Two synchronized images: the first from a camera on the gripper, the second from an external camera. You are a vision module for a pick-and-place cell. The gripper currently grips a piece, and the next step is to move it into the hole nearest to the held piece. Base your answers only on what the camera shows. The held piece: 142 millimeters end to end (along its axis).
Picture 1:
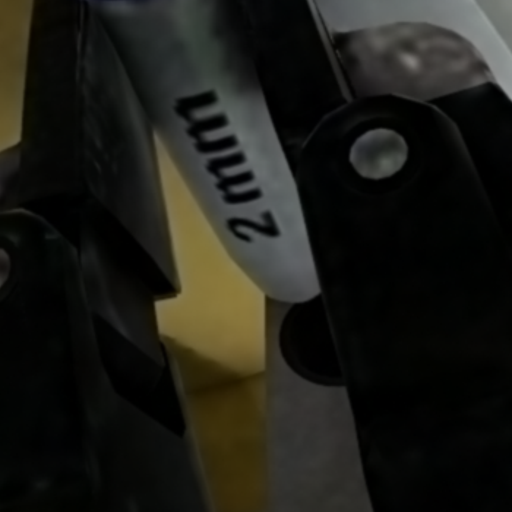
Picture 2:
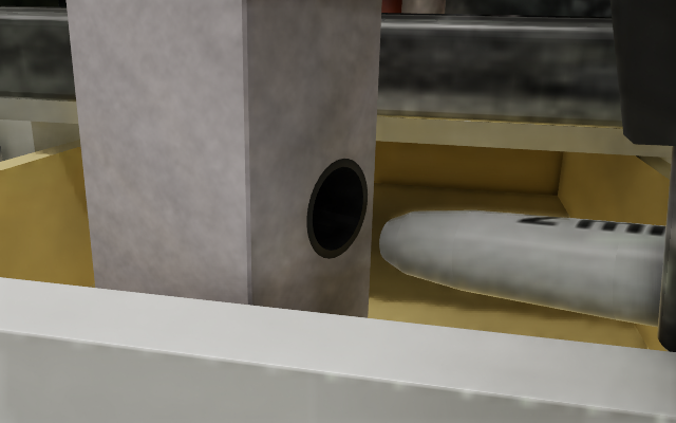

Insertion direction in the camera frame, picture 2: [-0.82, -0.19, 0.54]
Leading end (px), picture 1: (299, 280)
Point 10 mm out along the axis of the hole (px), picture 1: (331, 308)
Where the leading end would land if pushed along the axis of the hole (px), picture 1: (311, 307)
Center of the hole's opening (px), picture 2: (339, 208)
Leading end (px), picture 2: (389, 239)
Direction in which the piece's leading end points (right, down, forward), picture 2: [-0.82, -0.09, 0.57]
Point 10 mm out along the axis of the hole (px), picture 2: (374, 216)
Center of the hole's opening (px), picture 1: (340, 332)
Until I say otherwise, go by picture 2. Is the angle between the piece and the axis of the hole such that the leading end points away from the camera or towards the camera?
Away
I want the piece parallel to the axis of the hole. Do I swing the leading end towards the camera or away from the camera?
Towards
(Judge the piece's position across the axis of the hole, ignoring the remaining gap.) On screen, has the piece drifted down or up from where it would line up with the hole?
Down
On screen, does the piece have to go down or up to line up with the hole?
Up
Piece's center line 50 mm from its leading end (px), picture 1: (223, 126)
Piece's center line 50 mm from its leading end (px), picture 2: (613, 269)
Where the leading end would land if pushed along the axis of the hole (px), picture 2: (351, 230)
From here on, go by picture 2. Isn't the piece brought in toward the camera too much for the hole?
No
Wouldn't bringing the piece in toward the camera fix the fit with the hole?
Yes
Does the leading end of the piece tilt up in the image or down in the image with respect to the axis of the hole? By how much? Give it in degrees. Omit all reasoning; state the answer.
Down, 6°
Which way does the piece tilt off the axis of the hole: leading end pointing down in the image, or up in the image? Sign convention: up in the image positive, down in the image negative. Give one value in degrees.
-6
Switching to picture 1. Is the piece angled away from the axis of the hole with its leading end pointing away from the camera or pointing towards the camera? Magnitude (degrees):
Away, 6°
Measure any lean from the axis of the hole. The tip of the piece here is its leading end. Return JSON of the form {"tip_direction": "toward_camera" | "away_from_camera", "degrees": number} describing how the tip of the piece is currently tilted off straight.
{"tip_direction": "away_from_camera", "degrees": 6}
